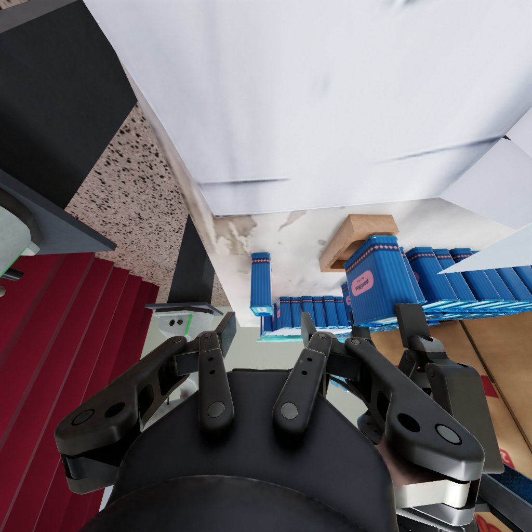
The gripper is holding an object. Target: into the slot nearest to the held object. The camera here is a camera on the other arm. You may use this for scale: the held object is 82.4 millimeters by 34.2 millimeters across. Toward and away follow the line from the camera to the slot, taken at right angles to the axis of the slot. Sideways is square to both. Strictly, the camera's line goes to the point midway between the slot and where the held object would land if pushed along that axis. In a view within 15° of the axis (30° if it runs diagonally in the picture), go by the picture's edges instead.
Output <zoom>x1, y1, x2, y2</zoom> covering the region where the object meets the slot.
<zoom>300, 210, 460, 370</zoom>
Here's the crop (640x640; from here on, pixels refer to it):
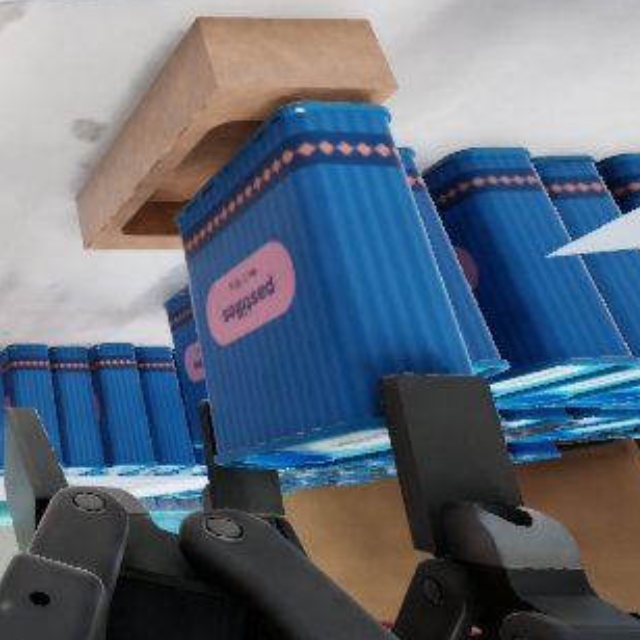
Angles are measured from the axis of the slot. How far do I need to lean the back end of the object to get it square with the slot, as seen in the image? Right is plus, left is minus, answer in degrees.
3°
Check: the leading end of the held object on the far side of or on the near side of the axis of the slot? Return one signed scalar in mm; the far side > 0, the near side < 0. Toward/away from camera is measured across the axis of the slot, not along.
-9.5
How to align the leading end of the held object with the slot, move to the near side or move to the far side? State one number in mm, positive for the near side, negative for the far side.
-9.5
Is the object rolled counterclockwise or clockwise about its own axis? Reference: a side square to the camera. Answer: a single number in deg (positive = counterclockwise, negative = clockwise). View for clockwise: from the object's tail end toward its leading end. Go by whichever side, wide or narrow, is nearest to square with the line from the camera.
-34
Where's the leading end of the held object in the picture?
(266, 172)
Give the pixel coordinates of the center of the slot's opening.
(209, 186)
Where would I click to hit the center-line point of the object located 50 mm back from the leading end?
(299, 310)
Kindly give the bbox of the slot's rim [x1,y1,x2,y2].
[115, 119, 336, 235]
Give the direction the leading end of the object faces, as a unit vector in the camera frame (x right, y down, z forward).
[0.05, -0.90, 0.43]
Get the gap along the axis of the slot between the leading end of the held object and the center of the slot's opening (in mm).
4.5 mm
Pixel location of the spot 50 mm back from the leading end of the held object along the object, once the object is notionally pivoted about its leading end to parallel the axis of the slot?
(310, 310)
